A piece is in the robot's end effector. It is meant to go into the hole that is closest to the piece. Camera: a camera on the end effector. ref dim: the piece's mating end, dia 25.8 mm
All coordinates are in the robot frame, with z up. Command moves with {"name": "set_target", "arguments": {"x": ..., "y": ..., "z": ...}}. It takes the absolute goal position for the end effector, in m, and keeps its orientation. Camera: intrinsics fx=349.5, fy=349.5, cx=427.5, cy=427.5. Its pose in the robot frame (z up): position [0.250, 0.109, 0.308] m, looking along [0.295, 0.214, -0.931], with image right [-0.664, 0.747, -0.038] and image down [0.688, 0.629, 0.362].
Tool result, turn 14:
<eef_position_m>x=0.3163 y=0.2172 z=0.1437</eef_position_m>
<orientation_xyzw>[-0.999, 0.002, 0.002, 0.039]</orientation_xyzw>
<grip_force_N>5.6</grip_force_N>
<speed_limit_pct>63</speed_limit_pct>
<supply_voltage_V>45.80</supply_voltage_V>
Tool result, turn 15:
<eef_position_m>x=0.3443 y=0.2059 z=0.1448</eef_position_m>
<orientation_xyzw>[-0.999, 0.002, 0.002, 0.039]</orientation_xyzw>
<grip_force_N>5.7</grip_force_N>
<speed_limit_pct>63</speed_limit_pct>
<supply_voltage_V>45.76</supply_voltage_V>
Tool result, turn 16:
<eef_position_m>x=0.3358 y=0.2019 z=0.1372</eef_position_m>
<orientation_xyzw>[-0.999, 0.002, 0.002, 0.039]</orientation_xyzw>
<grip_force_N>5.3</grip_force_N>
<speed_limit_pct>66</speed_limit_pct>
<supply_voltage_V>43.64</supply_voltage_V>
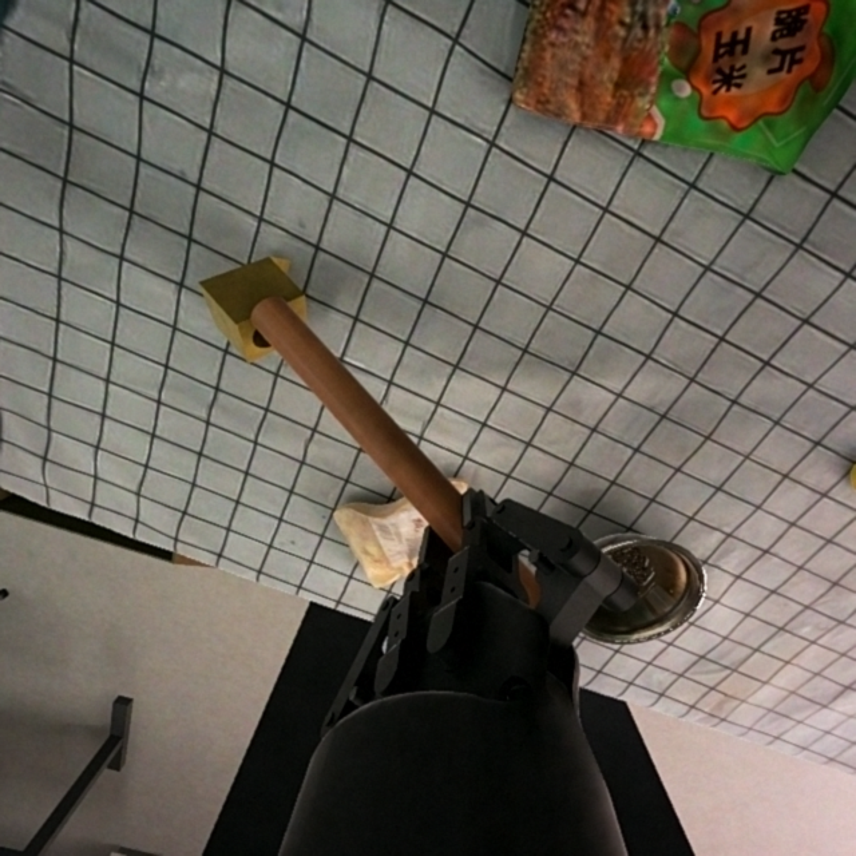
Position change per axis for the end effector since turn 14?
x=0.0195 y=-0.0153 z=-0.0065
